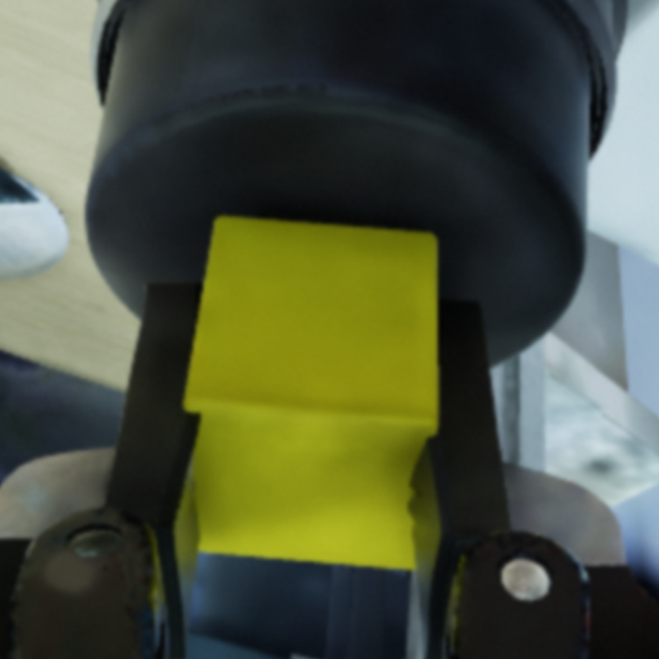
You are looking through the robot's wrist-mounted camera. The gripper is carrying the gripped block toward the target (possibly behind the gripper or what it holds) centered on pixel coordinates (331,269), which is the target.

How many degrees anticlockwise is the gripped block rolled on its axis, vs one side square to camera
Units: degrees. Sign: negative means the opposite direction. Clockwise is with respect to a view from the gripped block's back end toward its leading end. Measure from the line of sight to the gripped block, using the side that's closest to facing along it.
+2.9
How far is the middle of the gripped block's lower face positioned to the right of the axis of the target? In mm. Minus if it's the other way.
-0.5
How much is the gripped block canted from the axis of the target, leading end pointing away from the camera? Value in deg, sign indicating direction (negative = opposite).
+8.2
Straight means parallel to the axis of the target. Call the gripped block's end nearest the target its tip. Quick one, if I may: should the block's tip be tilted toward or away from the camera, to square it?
Toward
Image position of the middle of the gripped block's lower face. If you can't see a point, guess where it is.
(324, 298)
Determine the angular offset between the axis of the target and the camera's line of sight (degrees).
53.7
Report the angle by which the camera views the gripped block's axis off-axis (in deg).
46.8
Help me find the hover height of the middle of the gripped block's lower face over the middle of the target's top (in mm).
4.9
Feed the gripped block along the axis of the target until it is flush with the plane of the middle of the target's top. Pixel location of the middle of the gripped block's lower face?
(328, 266)
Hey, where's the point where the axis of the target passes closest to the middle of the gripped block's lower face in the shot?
(328, 301)
